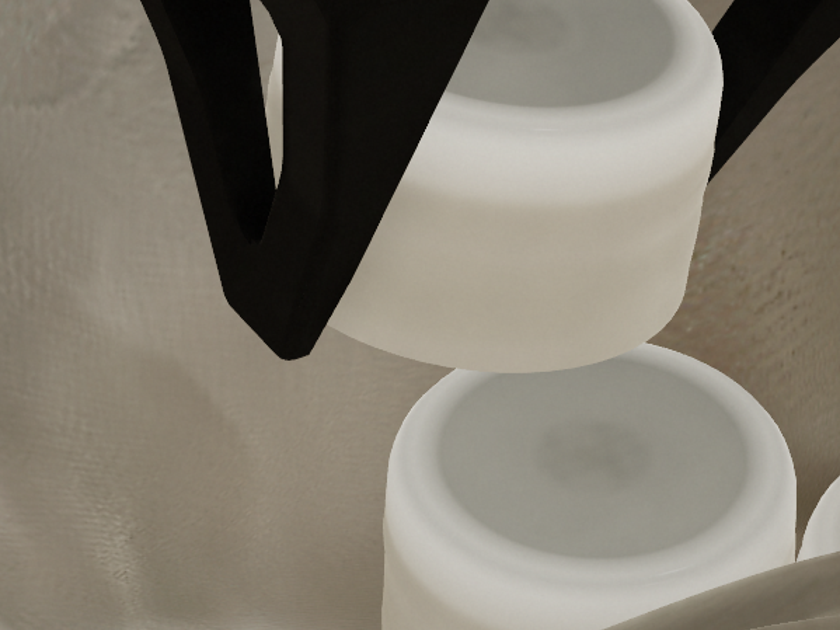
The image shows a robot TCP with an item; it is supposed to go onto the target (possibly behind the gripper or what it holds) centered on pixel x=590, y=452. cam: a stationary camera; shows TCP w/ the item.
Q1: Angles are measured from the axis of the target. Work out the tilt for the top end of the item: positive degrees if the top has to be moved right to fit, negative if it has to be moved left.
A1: -7°
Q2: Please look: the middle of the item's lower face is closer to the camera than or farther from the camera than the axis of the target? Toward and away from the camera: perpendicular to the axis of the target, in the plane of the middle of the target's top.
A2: Closer
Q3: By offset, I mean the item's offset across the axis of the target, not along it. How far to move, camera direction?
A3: 1.1 mm away from the camera.
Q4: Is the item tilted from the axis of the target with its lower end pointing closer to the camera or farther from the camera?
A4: Closer
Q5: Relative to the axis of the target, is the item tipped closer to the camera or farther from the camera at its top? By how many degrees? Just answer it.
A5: Farther, 5°
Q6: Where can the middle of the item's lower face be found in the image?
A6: (469, 245)
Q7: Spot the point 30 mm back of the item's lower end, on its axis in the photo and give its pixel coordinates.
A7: (505, 31)
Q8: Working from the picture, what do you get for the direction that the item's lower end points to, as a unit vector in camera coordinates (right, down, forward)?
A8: [-0.12, 0.82, 0.56]
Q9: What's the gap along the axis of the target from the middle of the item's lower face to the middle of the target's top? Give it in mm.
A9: 33.7 mm
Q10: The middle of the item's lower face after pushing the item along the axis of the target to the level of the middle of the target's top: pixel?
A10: (466, 454)
